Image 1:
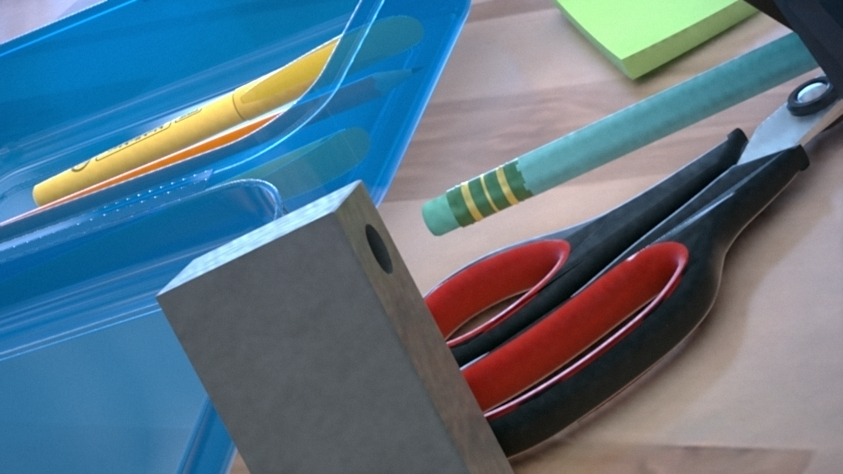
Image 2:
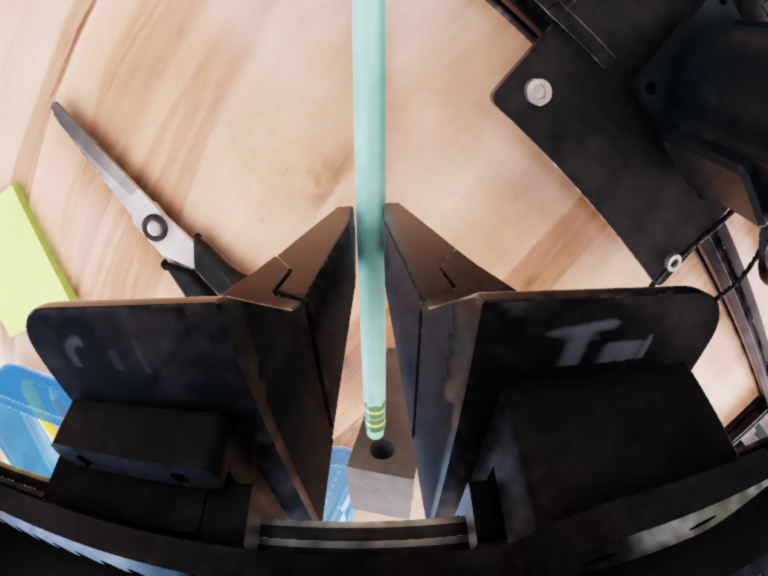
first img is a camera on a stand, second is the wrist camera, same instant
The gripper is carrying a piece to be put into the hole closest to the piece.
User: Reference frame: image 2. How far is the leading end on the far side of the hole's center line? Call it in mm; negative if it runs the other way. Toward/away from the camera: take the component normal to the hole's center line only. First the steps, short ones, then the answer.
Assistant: Image 2: leading end at [375, 434], hole at [382, 449]
Image 1: leading end at [427, 222], hole at [379, 249]
Let g be the gap along the axis, d the offset away from image 2's camera, and s the offset to the right in image 2
s ≈ -2.5 mm
In image 2 it looks 5.6 mm out along the axis: 0.58 g + 0.82 d + 0.01 s = 5.6
In image 1 it looks 9.8 mm out along the axis: 0.96 g + 0.1 d - 0.25 s = 9.8
Solving: g = 9.5 mm, d = 0.1 mm
So: 0.1
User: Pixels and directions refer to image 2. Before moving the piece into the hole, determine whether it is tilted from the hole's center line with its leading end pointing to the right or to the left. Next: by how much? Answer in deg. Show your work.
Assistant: Leading end at [375, 434]
50 mm back along its center line: [373, 326]
If it were straight, that would be at [374, 328]
The difference has a component of 1.1 px to the left
At about 3.43 px/mm, that's 1.1 / 3.43 = 0.3 mm
Its back end leans asin(0.3 / 50) = 0° that way
So: 0 deg
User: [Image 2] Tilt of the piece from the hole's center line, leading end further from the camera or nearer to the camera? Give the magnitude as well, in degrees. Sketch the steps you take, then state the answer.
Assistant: Leading end at [375, 434]
50 mm back along its center line: [373, 326]
If it were straight, that would be at [374, 328]
The difference has a component of 1.9 px further from the camera
At about 2.08 px/mm, that's 1.9 / 2.08 = 0.9 mm
Its back end leans asin(0.9 / 50) = 1° that way, so its leading end points nearer to the camera
So: 1 deg nearer
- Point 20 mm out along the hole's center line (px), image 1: [479, 201]
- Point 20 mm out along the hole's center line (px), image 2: [382, 417]
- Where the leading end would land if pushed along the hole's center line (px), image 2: [375, 448]
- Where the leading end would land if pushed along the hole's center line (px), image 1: [380, 244]
